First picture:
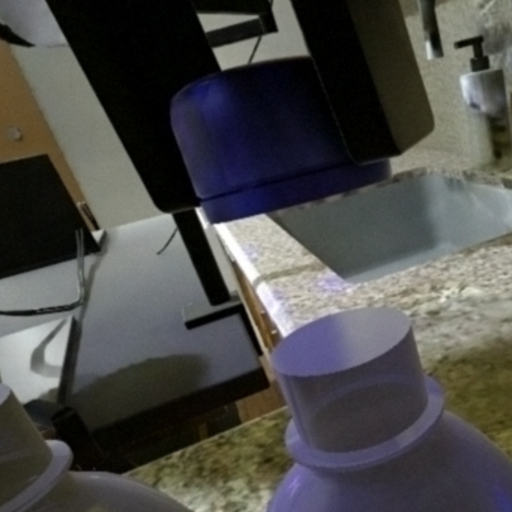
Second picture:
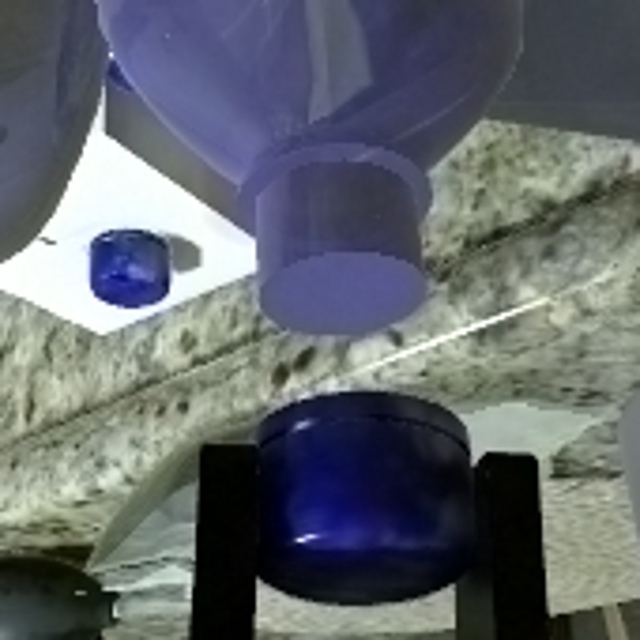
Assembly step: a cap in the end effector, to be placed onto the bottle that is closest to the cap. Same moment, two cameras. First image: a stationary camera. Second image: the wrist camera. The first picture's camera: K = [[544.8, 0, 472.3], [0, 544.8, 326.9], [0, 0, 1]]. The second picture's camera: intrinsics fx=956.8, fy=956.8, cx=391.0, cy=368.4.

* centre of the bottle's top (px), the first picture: (340, 337)
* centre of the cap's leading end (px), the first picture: (304, 199)
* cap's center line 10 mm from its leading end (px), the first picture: (284, 137)
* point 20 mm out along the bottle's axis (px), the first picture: (307, 233)
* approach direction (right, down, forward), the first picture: [0.17, 0.88, 0.44]
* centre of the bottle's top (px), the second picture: (343, 297)
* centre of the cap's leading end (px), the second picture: (360, 445)
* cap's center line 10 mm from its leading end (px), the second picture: (361, 511)
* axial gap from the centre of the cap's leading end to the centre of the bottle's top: 25.1 mm
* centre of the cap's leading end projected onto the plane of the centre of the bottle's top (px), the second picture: (345, 289)
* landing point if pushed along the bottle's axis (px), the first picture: (346, 331)
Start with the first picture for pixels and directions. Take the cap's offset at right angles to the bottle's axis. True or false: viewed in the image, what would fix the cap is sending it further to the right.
False
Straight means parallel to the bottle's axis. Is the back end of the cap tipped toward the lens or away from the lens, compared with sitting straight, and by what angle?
Away from the lens, 7.7°
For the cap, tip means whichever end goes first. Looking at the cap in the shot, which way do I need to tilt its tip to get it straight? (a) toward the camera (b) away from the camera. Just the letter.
b
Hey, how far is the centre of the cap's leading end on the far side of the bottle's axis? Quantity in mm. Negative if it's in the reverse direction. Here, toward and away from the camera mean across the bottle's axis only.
+2.0
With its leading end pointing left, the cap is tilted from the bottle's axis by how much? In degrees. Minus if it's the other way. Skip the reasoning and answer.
-1.0
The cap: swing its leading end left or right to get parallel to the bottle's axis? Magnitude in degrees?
left, 1.0°
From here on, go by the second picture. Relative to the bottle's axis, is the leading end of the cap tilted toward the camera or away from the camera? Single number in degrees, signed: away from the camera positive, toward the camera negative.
+6.7
